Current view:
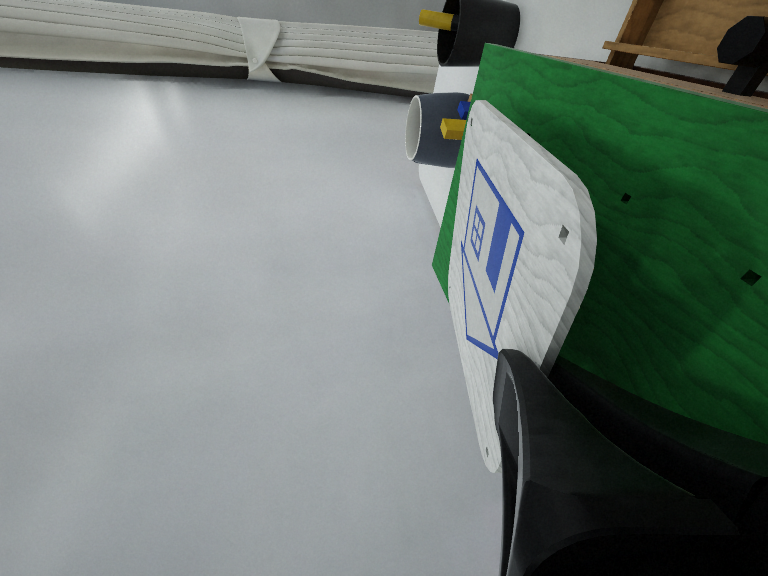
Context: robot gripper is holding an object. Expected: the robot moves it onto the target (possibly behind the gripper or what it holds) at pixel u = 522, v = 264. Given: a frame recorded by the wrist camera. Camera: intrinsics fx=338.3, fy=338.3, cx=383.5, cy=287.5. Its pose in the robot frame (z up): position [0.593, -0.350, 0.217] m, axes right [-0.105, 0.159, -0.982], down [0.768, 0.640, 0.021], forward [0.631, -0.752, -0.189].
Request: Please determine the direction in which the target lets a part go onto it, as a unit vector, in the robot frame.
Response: [0.00, 0.00, -1.00]

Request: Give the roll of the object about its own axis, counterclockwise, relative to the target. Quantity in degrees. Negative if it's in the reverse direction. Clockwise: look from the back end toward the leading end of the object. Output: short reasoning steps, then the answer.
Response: Across its leading end, its midline runs from (467, 363) to (517, 125)
Matched to the target, that would run from (467, 360) to (518, 127)
So it's rolled about 2° counterclockwise
Answer: +2

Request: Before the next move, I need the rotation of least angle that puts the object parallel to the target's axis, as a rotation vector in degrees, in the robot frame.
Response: [-10, -7, 0]

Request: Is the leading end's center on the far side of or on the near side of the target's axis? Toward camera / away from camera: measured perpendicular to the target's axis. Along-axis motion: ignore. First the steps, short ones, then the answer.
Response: Leading end at (486, 274), target at (522, 264)
Gap along the axis ≈ 27.3 mm
Pushed straight on, it lands at (538, 273)
Its miss has a component of 16.6 px to the near side
Scale that way ≈ 1.23 px/mm
Offset = 16.6 / 1.23 = 13.5 mm
Answer: near side

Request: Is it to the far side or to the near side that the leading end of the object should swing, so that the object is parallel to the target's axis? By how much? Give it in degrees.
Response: 12° to the far side

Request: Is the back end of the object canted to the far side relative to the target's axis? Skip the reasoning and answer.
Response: yes

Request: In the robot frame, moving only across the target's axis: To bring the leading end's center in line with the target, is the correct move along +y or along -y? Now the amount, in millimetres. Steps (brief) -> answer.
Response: Move toward the bottom of the picture ≈ -4.7 mm, along [0.80, 0.60, 0.00]
Move to the far side ≈ 13.6 mm, along [0.60, -0.80, 0.00]
y: -4.7 × 0.6 + 13.6 × -0.8 = -13.7 mm
Answer: 13.7 mm -y

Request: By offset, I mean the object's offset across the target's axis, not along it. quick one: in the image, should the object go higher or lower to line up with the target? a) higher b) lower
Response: a

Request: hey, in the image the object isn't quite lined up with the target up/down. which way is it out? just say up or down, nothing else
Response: down
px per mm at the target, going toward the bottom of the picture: 1.9
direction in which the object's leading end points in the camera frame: [1.00, -0.01, -0.02]
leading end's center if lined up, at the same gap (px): (473, 264)
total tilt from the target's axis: 12°
